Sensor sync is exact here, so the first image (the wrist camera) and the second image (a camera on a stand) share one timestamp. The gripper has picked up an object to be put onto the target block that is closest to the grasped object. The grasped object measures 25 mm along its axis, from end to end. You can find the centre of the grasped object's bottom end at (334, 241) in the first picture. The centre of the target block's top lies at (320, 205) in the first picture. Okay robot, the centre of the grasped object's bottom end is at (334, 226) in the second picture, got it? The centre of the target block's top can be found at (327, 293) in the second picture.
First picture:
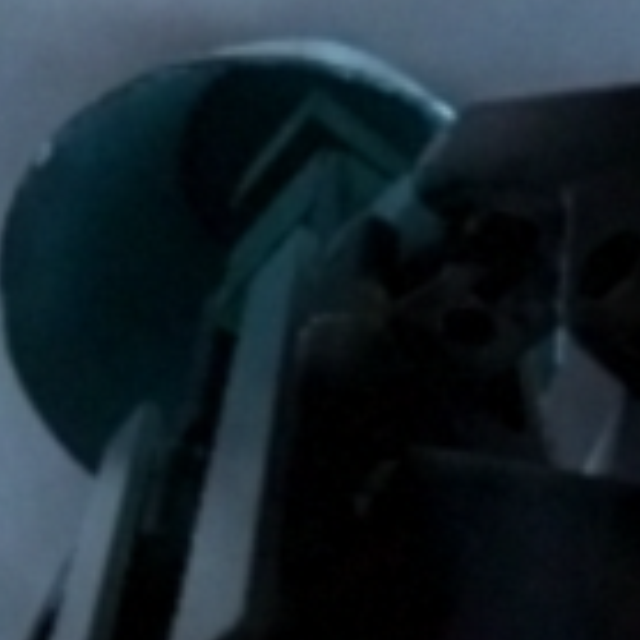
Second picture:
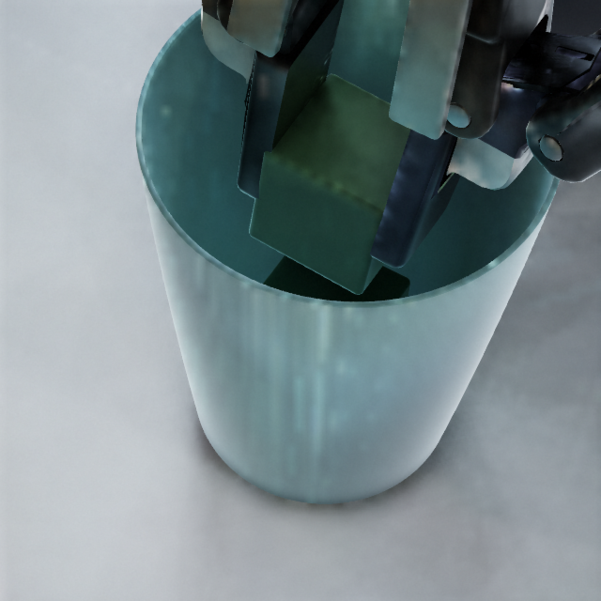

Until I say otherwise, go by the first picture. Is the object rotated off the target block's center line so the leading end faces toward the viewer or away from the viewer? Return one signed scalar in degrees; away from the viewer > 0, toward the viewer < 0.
-5
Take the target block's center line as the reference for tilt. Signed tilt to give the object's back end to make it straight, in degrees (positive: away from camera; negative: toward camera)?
-5°
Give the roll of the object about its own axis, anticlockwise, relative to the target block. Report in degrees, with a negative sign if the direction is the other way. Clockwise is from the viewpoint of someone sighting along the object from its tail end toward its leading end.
0
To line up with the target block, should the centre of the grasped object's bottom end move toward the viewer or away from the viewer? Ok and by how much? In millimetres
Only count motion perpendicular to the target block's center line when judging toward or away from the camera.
0.4 mm toward
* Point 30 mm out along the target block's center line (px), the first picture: (311, 262)
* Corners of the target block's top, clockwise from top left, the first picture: (310, 112), (416, 197), (330, 294), (226, 213)
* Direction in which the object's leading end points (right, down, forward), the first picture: [0.06, -0.37, 0.93]
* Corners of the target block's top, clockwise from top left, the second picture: (304, 224), (413, 277), (352, 365), (240, 309)
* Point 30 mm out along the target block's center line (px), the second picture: (337, 198)
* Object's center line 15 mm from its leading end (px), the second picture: (346, 176)
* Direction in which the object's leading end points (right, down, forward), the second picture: [-0.14, 0.59, 0.79]
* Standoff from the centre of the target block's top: 17.4 mm
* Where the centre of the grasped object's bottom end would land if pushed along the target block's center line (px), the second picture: (329, 279)
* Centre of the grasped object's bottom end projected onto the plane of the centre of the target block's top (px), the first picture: (338, 210)
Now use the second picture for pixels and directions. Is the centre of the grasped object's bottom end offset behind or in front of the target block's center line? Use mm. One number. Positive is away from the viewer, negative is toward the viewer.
3.4
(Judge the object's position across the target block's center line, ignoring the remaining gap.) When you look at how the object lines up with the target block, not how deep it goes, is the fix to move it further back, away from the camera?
No
